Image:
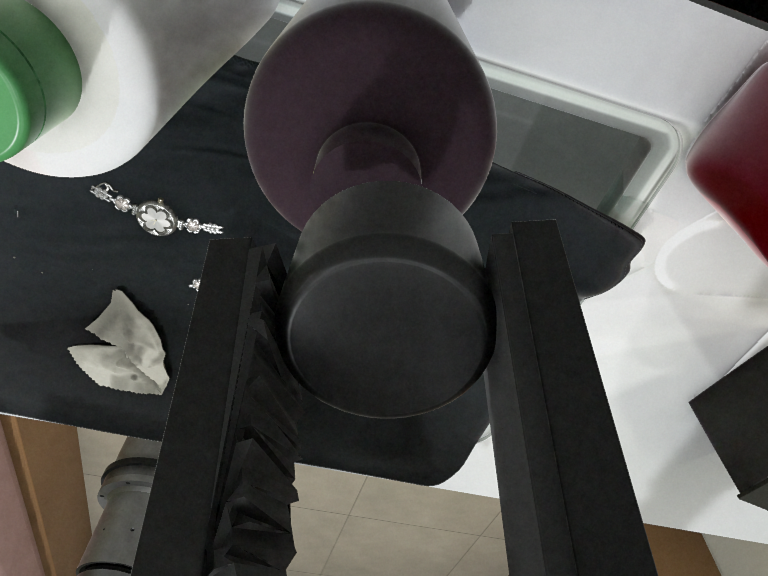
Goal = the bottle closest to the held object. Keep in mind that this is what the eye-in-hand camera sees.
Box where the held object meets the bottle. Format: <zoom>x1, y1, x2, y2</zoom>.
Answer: <zoom>190, 20, 530, 360</zoom>
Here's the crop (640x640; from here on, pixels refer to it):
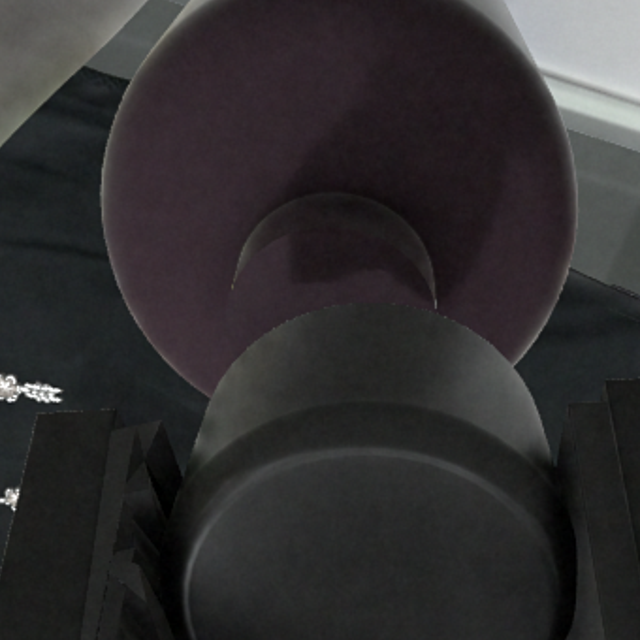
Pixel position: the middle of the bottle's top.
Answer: [332, 329]
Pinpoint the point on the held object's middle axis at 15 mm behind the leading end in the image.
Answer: [369, 550]
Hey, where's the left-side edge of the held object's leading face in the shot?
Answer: [200, 455]
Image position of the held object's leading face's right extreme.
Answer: [542, 474]
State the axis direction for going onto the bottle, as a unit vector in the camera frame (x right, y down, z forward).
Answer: [0.01, -0.62, 0.79]
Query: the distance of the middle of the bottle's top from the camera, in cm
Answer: 12.1 cm
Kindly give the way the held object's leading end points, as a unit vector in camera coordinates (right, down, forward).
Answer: [0.02, -0.53, 0.85]
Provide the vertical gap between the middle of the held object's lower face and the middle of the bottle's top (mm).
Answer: 28.8 mm
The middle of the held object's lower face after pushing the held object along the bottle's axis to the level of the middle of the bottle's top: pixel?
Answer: [373, 327]
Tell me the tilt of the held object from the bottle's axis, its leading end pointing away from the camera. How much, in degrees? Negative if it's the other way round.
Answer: 6
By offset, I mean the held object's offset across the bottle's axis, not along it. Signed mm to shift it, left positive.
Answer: 5.1 mm
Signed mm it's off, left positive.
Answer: -5.1 mm
